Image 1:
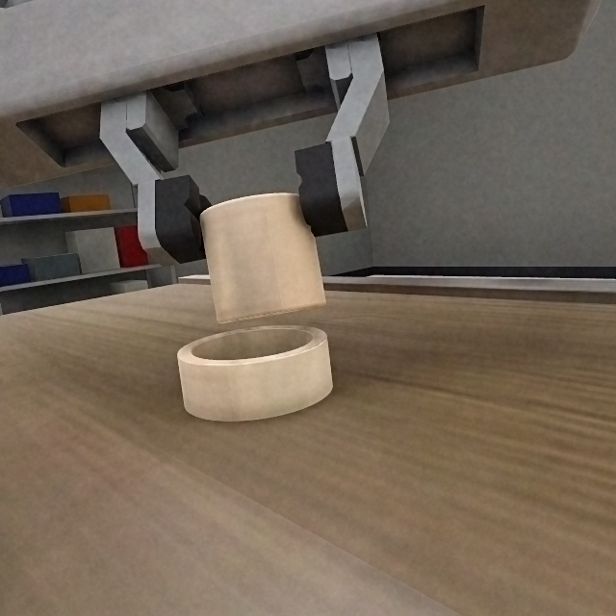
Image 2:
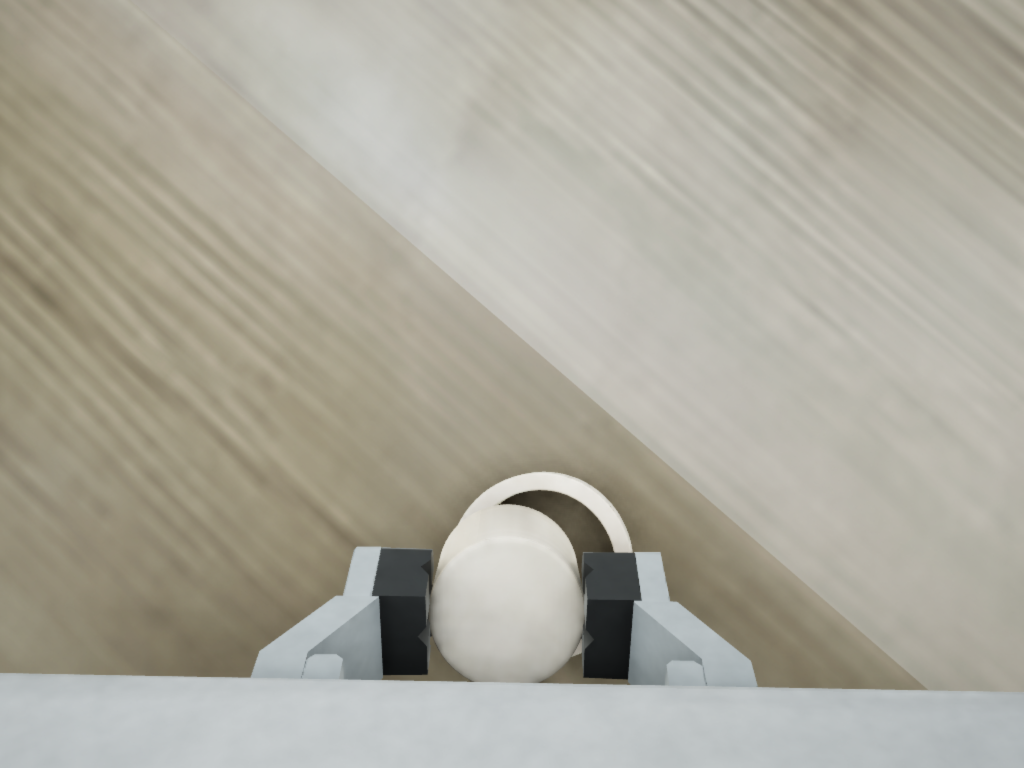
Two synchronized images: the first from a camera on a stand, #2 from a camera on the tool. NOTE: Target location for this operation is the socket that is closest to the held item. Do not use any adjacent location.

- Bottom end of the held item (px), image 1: (272, 314)
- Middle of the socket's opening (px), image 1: (252, 342)
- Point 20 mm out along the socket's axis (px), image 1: (243, 269)
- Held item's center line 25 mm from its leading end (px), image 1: (256, 222)
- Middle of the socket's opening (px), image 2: (539, 566)
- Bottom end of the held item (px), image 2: (508, 571)
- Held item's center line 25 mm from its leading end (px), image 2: (507, 608)
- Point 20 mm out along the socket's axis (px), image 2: (532, 576)
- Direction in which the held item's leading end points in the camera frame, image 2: [0.00, -0.11, 0.99]
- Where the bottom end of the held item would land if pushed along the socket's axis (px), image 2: (511, 568)
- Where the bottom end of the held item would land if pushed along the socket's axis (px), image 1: (275, 340)

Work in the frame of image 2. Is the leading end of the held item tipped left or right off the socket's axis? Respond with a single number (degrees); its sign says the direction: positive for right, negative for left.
-5

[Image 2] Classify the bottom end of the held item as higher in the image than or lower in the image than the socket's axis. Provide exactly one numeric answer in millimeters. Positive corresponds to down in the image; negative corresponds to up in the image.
0

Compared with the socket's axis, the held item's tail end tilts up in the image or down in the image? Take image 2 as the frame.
Down

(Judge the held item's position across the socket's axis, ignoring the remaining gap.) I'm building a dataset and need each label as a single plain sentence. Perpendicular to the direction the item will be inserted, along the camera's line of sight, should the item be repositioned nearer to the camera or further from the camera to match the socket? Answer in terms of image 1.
It should be repositioned further from the camera.

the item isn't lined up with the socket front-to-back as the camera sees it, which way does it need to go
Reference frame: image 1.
back, away from the camera
